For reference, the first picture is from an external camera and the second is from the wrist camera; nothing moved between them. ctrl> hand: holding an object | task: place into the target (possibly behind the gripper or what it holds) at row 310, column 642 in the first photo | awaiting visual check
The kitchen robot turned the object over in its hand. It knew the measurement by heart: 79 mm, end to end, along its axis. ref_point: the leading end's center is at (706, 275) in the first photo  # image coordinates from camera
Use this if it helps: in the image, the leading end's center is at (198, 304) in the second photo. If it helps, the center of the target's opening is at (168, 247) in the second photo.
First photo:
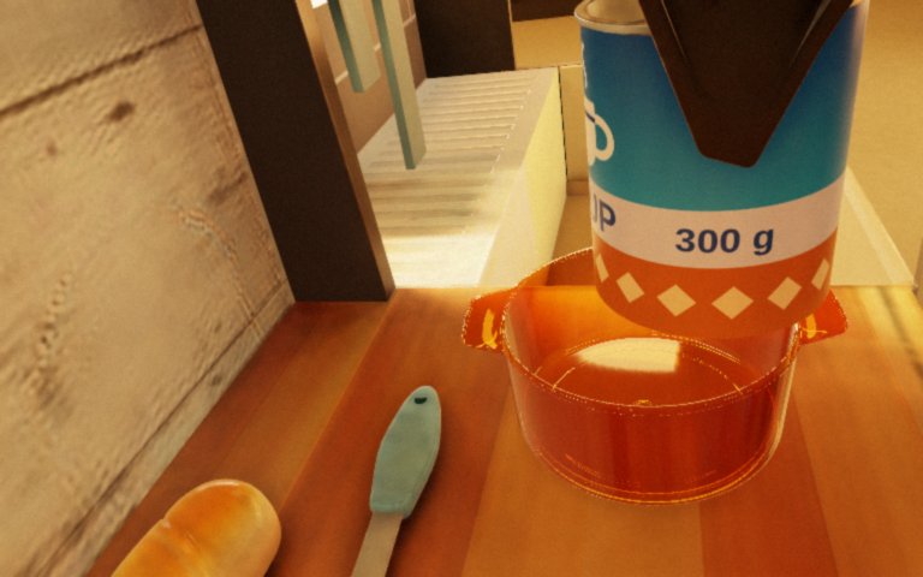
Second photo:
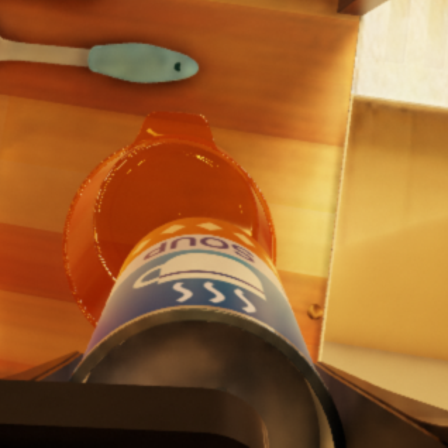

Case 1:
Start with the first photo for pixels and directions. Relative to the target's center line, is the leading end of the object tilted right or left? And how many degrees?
0 degrees
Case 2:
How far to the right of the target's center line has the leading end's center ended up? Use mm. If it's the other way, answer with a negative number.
17.8
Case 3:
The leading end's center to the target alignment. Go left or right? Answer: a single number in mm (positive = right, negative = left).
-17.8
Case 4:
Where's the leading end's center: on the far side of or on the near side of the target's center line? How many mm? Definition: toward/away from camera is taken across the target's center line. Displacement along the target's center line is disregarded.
Far side, 15.4 mm
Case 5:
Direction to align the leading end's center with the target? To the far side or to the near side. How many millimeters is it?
Near side, 15.4 mm
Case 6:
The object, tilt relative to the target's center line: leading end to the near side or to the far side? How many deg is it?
Near side, 1 degree
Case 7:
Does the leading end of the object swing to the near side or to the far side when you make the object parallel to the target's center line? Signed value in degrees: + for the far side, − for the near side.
1
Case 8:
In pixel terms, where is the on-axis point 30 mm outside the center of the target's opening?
(640, 218)
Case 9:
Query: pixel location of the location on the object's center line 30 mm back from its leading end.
(709, 181)
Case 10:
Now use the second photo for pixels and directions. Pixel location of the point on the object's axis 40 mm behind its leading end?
(197, 365)
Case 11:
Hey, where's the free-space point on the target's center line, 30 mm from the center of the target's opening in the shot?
(159, 277)
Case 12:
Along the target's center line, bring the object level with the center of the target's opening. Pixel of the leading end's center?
(198, 301)
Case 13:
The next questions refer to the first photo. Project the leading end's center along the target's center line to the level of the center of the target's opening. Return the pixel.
(705, 282)
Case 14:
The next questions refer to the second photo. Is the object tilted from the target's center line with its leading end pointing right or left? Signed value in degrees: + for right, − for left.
-1
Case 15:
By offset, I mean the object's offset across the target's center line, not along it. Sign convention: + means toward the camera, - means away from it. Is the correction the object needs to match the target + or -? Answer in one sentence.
The correction is +.
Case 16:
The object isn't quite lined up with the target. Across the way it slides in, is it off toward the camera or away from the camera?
away
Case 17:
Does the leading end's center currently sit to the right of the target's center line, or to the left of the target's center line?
Right
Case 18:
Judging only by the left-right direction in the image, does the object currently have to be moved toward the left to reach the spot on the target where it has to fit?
Yes
